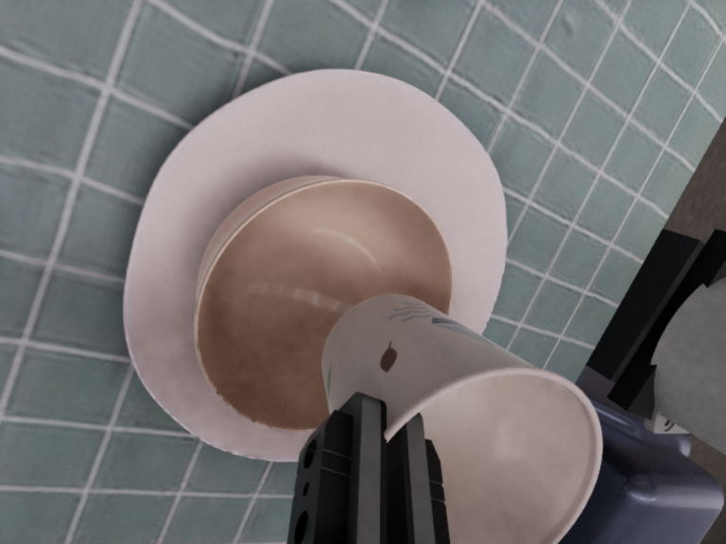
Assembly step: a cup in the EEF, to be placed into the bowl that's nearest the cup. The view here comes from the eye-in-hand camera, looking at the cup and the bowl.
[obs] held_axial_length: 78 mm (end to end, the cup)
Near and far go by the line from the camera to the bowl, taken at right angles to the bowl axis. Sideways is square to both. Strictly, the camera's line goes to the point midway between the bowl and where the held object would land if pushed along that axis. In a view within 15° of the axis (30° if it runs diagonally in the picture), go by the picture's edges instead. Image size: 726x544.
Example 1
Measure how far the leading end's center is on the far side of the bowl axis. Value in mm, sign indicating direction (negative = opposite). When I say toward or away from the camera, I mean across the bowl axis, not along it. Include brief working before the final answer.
Leading end at (383, 352), bowl at (338, 315)
Gap along the axis ≈ 23.1 mm
Pushed straight in, it lands at (359, 326)
Its miss has a component of 22.0 px away from the camera
Scale that way ≈ 1.88 px/mm
Offset = 22.0 / 1.88 = 11.7 mm
Answer: 11.7
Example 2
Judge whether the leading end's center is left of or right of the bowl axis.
right
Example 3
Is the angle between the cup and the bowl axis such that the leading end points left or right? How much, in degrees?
right, 4°
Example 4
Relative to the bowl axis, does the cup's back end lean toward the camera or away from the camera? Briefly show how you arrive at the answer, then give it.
If it were straight, the cup would be seen about 42° from end-on
It's seen about 35° from end-on
Its back end leans 42 - 35 = 7° toward the camera, so its leading end points away from the camera
Answer: toward
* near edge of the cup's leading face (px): (346, 309)
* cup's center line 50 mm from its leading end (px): (437, 428)
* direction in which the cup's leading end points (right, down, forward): [-0.29, -0.32, 0.90]
